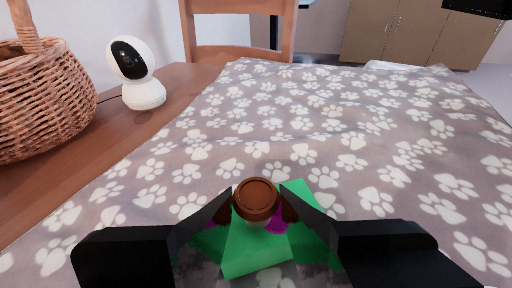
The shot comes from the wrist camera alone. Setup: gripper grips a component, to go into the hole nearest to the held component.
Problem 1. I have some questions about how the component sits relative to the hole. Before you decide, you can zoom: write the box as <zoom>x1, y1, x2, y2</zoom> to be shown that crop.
<zoom>200, 140, 330, 270</zoom>
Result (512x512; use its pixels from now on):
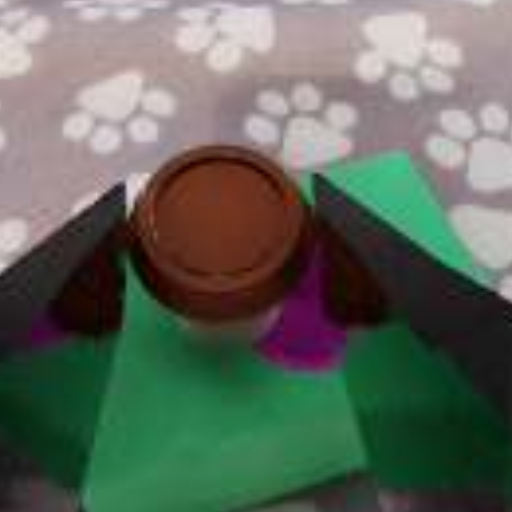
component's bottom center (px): [227, 298]
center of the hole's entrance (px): [306, 298]
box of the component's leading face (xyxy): [173, 249, 280, 352]
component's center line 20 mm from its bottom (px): [222, 248]
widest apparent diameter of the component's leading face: 107 px
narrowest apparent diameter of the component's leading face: 103 px
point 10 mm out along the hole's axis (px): [308, 268]
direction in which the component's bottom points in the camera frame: [0.05, 0.68, 0.73]
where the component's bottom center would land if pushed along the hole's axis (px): [227, 306]
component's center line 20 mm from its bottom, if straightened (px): [222, 233]

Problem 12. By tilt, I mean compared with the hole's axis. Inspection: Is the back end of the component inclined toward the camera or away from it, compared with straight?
The back end is inclined 8° toward the camera.

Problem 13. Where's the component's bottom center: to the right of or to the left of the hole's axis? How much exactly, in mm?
left, 15 mm

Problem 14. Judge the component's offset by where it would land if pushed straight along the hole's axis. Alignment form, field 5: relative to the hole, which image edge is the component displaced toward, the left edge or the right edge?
Left edge
